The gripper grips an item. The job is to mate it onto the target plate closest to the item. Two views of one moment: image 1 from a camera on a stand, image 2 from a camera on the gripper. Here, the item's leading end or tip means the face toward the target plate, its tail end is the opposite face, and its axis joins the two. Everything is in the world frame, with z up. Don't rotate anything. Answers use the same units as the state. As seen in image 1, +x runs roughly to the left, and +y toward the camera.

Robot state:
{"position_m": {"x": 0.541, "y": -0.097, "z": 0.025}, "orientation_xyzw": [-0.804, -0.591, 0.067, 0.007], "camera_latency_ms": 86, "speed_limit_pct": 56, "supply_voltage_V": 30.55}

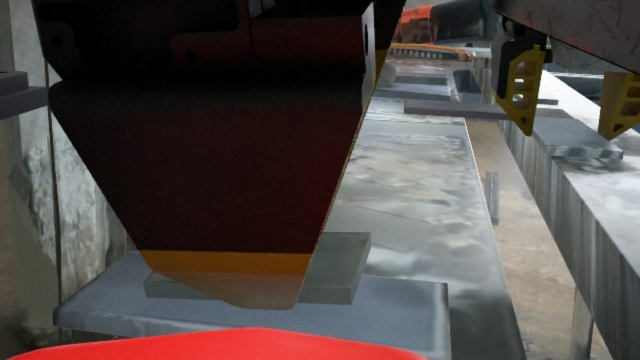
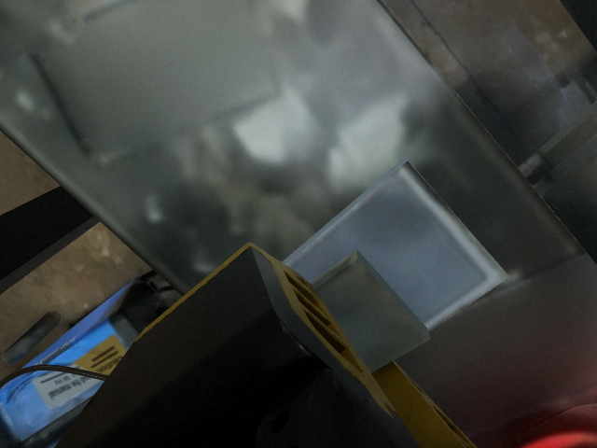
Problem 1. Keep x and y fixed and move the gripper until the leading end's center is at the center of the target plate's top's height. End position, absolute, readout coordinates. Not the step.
{"x": 0.541, "y": -0.097, "z": 0.018}
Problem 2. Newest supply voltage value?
30.55 V
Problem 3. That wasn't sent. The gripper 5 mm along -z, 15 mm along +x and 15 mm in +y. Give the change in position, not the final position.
{"x": 0.015, "y": 0.015, "z": -0.005}
